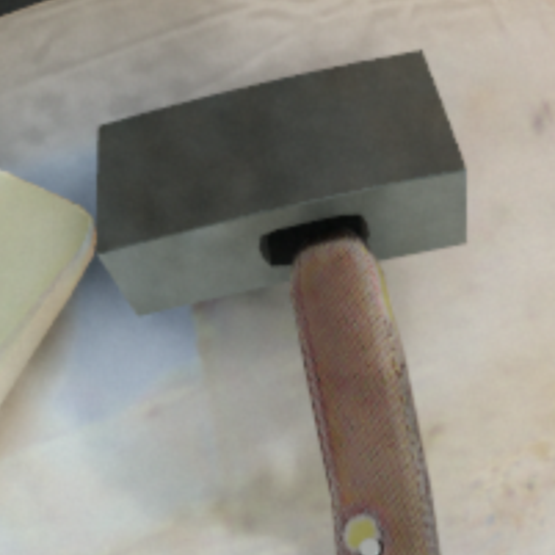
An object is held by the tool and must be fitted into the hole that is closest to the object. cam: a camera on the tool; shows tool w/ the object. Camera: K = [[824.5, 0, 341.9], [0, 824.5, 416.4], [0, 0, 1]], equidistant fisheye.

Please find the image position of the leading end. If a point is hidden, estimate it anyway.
(328, 238)

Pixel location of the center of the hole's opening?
(314, 240)

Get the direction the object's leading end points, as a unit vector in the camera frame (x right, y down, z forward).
[-0.17, -0.96, 0.21]

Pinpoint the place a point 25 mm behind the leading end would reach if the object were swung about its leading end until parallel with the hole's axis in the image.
(347, 327)

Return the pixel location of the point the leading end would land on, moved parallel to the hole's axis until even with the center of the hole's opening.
(327, 231)

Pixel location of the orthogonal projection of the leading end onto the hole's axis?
(315, 247)

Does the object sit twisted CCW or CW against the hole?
It sits twisted 12° CCW.

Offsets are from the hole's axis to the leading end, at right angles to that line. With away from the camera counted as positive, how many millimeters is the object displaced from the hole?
-2.3 mm

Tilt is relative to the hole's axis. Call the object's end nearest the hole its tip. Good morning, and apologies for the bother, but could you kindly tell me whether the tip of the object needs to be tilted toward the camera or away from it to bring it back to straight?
Away

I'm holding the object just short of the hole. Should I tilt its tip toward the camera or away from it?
Away from the camera.

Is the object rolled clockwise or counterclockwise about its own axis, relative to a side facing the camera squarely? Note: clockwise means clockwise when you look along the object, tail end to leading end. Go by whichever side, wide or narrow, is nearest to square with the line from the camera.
counterclockwise

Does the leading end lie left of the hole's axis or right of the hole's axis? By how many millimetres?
3.4 mm right

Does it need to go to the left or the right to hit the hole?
left
